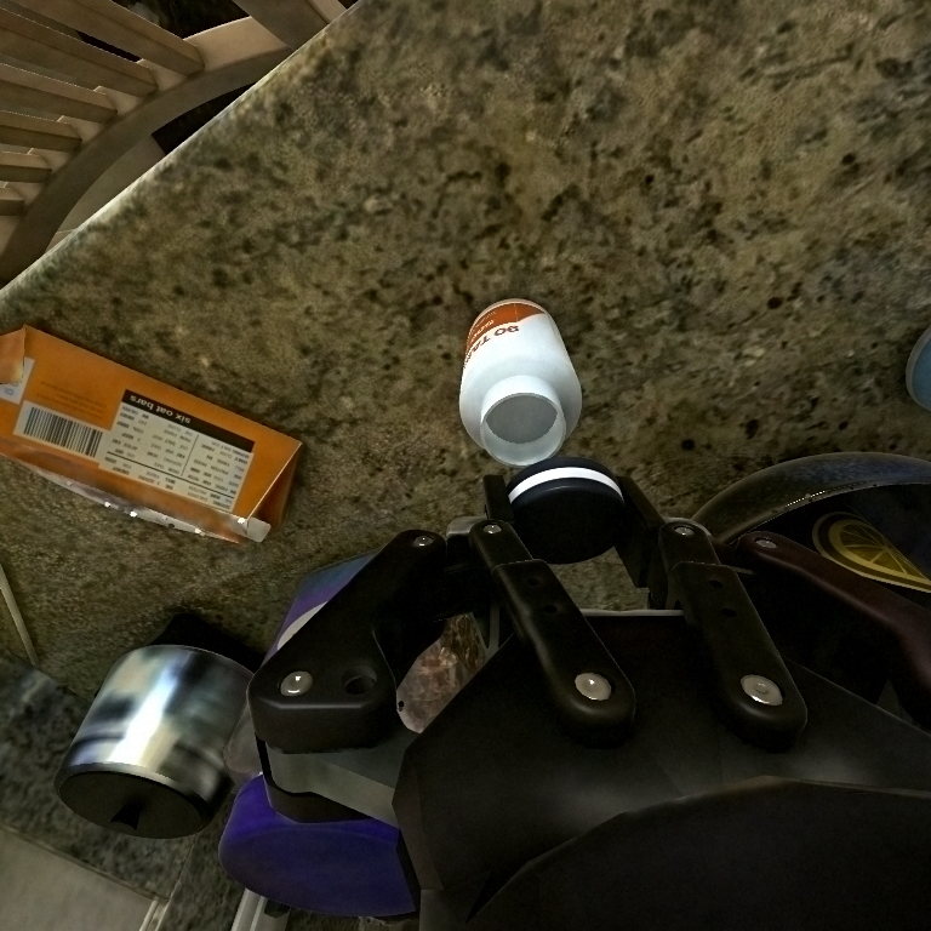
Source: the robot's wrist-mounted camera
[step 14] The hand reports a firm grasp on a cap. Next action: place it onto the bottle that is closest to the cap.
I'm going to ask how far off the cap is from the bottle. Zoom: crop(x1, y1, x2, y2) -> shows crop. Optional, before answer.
crop(410, 280, 700, 570)
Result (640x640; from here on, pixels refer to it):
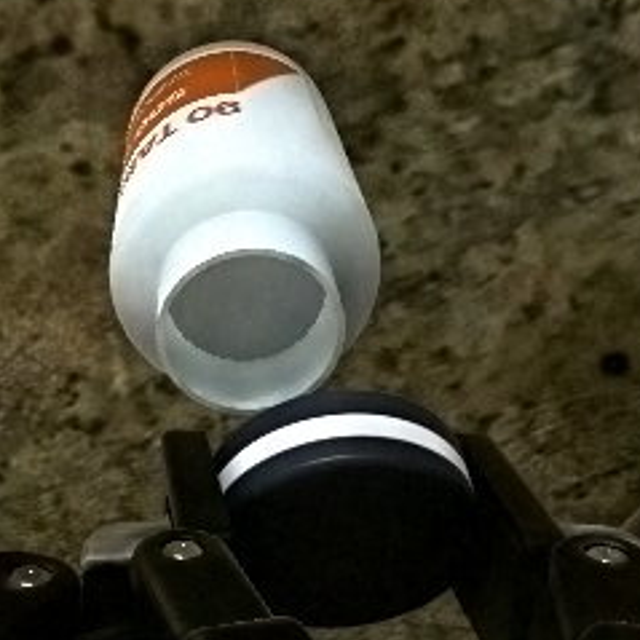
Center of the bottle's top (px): [250, 335]
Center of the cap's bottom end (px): [331, 481]
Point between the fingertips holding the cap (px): [322, 486]
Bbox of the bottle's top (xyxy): [157, 249, 344, 414]
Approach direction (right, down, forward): [0.05, -0.53, 0.85]
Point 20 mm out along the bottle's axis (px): [257, 397]
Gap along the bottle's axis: 22.8 mm
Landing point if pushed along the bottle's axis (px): [316, 404]

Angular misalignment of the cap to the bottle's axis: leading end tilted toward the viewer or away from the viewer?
Toward

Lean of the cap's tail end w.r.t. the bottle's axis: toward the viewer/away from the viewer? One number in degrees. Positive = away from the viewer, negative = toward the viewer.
12

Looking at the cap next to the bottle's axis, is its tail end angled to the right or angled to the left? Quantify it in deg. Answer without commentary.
0 deg

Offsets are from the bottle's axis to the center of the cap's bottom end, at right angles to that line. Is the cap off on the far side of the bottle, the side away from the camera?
Yes

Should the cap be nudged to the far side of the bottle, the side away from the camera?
No
